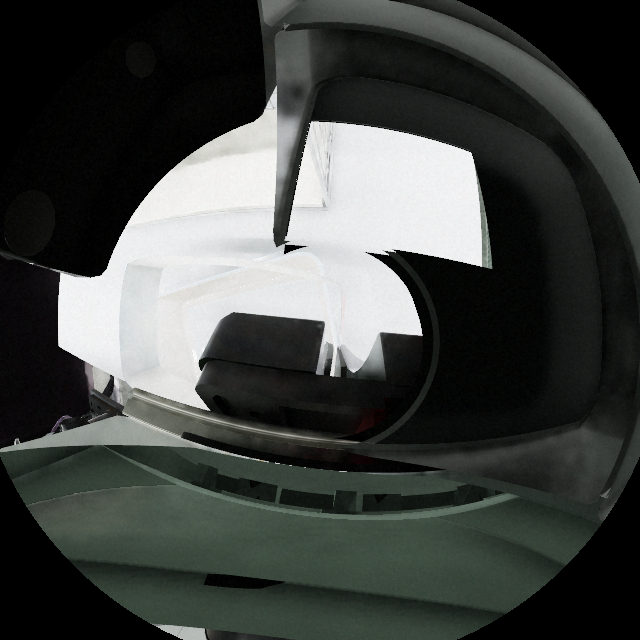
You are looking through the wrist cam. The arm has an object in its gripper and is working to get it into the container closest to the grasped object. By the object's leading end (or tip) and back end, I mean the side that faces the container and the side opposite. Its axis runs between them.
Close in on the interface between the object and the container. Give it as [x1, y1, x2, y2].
[110, 140, 470, 500]
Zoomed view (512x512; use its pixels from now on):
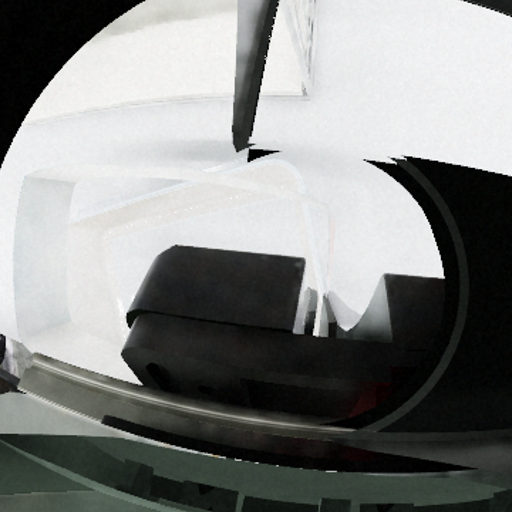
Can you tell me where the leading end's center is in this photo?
(173, 275)
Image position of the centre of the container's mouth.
(165, 287)
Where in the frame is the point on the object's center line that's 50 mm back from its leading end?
(123, 290)
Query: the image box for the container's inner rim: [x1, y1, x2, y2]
[54, 159, 332, 378]
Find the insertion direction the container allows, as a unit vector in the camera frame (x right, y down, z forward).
[0.13, -0.05, 0.99]
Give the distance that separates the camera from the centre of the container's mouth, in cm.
21.6 cm
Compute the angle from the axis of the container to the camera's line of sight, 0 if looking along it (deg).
31°
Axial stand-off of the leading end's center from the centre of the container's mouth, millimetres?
6 mm
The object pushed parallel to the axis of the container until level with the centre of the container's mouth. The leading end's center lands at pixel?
(177, 274)
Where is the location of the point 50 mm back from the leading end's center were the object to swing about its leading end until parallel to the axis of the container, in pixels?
(123, 285)
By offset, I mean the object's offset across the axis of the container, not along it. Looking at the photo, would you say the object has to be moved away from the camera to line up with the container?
Yes
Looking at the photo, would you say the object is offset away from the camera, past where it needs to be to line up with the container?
No
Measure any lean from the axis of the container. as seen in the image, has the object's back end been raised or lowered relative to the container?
it's been lowered.
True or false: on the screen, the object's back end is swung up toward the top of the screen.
False
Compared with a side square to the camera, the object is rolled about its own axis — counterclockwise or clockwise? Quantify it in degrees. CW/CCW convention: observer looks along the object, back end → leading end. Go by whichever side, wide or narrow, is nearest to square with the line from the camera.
clockwise, 24°
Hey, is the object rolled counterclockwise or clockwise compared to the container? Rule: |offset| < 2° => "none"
clockwise
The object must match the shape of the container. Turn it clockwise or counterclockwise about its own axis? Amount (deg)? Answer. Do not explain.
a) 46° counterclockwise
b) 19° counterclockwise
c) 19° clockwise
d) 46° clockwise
b
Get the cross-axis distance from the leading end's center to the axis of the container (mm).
12 mm
